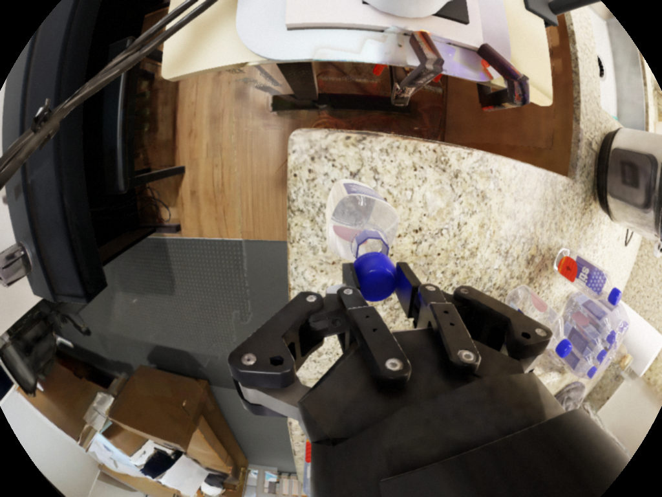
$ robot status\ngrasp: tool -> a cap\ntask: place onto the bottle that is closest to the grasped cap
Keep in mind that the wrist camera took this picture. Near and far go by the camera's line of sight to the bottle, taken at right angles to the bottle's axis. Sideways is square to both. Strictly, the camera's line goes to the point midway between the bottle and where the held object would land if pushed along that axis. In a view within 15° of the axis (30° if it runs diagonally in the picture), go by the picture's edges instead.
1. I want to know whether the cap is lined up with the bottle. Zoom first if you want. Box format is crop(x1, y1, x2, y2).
crop(320, 210, 420, 310)
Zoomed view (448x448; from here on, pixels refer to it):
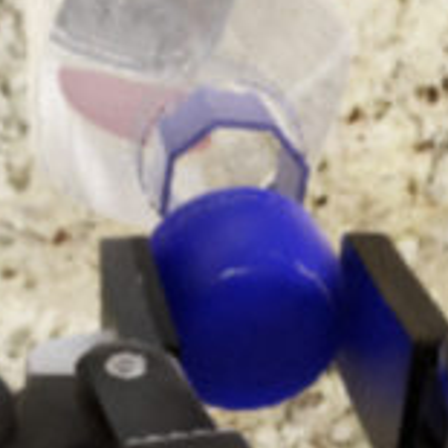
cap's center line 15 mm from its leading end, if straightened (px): (249, 314)
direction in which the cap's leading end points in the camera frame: [-0.02, -0.46, 0.89]
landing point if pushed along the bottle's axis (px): (218, 229)
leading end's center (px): (232, 268)

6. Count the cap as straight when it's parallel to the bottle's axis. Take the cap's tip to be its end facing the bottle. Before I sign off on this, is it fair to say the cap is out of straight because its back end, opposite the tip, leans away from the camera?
Yes

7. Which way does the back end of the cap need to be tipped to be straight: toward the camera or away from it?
The back end needs to be tipped toward the camera.
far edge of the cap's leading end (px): (261, 340)
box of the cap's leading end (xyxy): [136, 182, 327, 346]
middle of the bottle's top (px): (235, 190)

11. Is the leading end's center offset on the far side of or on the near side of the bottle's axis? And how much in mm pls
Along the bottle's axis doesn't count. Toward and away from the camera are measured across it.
5.7 mm to the far side

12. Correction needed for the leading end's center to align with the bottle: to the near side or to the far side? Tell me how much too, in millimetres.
5.7 mm to the near side
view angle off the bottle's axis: 25.8°
